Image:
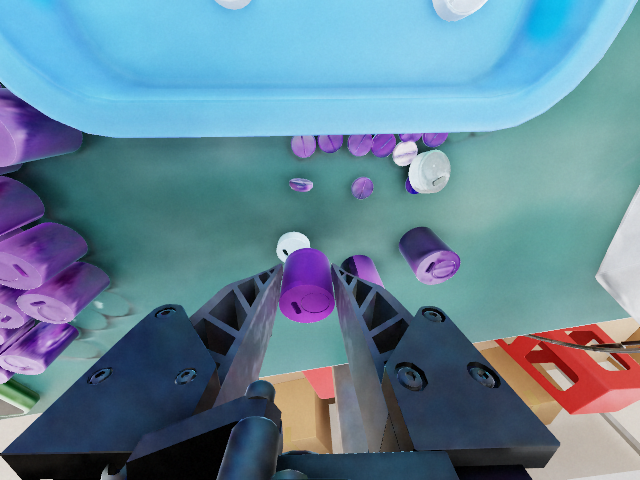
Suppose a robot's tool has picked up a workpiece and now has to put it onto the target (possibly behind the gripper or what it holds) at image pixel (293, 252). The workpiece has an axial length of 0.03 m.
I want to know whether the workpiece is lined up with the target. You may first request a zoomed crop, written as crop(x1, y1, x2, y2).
crop(240, 210, 350, 320)
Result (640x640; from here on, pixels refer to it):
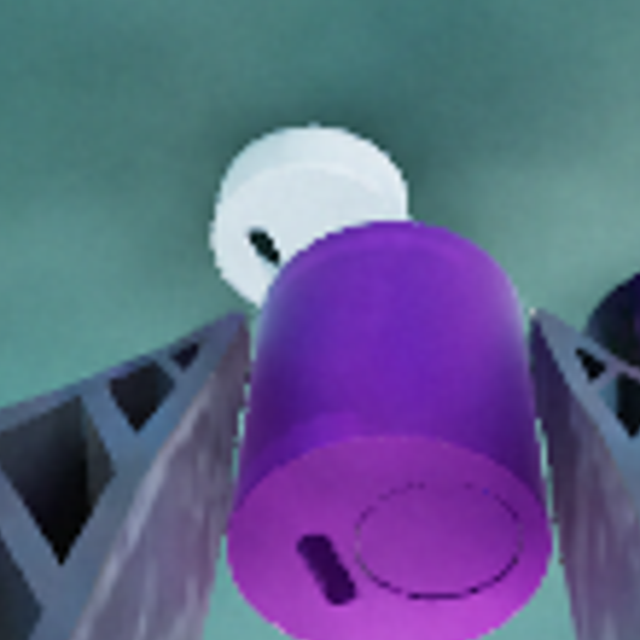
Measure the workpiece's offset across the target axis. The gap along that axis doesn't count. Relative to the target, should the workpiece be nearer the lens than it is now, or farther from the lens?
Farther
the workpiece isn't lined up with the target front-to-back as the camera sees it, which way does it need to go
back, away from the camera
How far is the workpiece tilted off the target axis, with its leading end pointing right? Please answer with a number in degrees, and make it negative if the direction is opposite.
1
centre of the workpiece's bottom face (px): (391, 326)
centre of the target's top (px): (312, 244)
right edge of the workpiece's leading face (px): (522, 329)
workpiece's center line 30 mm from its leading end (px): (390, 554)
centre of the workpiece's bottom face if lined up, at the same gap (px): (305, 345)
